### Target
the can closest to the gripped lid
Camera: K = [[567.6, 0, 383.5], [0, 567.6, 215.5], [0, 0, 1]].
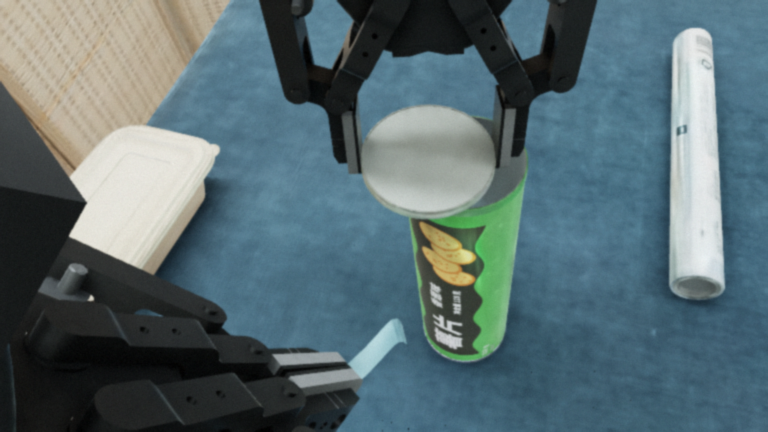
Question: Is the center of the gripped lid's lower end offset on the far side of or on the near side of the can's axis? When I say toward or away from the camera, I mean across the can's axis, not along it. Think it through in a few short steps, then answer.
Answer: Lower end at [427, 162], can at [463, 159]
Gap along the axis ≈ 5.9 mm
Pushed straight on, it lands at [428, 170]
Its miss has a component of 8.8 px to the near side
Scale that way ≈ 1.42 px/mm
Offset = 8.8 / 1.42 = 6.2 mm
So: near side
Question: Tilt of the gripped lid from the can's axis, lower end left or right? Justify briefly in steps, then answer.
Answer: Lower end at [427, 162]
10 mm back along its center line: [427, 151]
If it were straight, that would be at [426, 149]
The difference has a component of 1.2 px right
At about 1.97 px/mm, that's 1.2 / 1.97 = 0.6 mm
Its tail end leans asin(0.6 / 10) = 3° that way, so its lower end points left
So: left
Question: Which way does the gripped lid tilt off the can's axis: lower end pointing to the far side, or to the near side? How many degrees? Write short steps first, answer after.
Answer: If it were straight, the gripped lid would be seen about 41° from end-on
It's seen about 37° from end-on
Its tail end leans 41 - 37 = 4° to the near side, so its lower end points to the far side
So: far side, 4°
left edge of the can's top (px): [400, 162]
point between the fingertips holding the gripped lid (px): [427, 161]
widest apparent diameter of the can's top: 128 px
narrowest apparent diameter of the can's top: 95 px
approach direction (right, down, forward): [0.12, 0.59, 0.80]
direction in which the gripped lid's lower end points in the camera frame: [0.06, 0.52, 0.85]
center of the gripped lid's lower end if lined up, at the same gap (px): [463, 152]
